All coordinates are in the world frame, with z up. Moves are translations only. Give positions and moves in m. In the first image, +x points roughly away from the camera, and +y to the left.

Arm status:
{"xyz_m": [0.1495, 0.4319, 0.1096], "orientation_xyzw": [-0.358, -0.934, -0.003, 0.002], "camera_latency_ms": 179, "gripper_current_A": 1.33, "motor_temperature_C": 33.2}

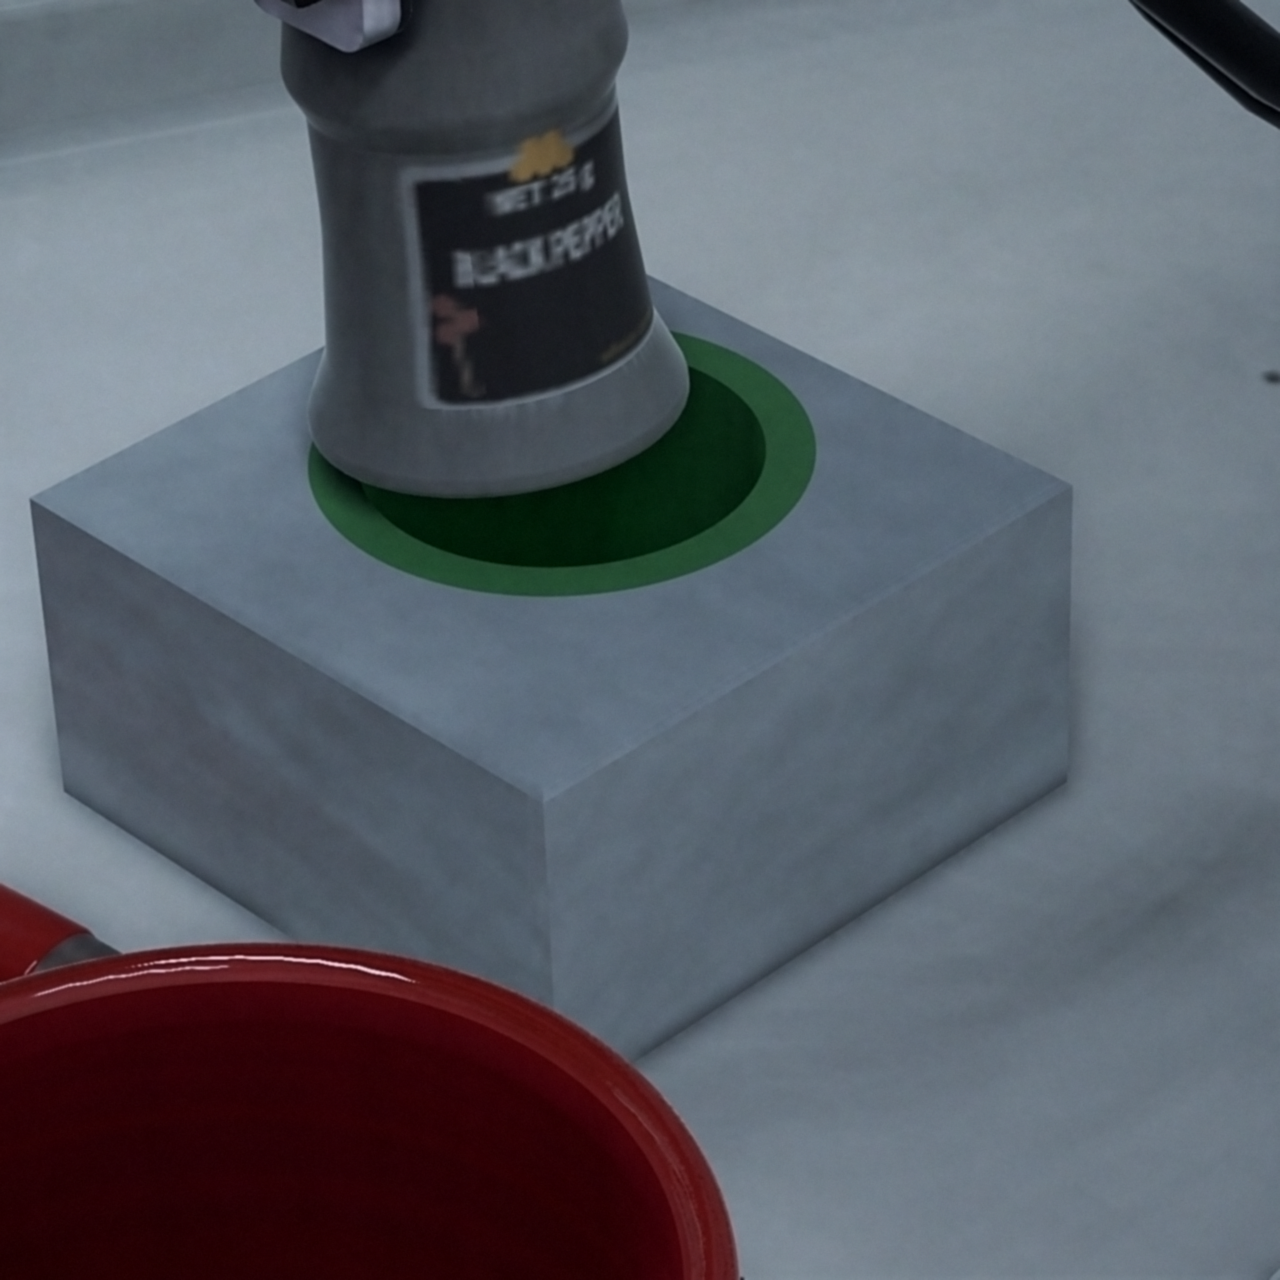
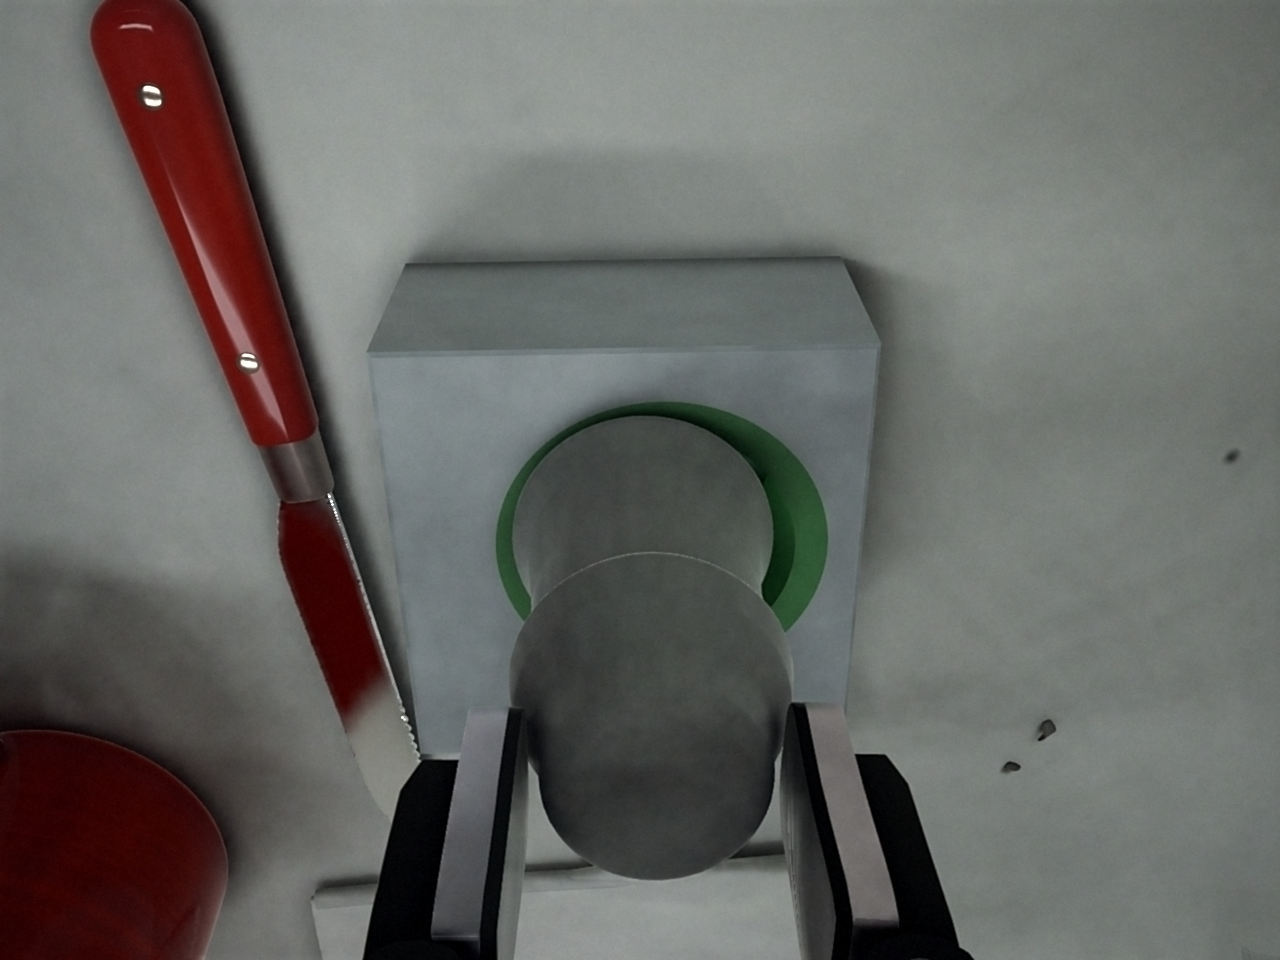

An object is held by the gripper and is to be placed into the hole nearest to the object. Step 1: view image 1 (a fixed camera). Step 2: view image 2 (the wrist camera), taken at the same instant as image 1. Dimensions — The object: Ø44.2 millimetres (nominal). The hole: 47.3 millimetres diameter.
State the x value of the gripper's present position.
0.1495 m
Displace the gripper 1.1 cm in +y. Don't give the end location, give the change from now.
[0.0000, 0.0110, 0.0000]
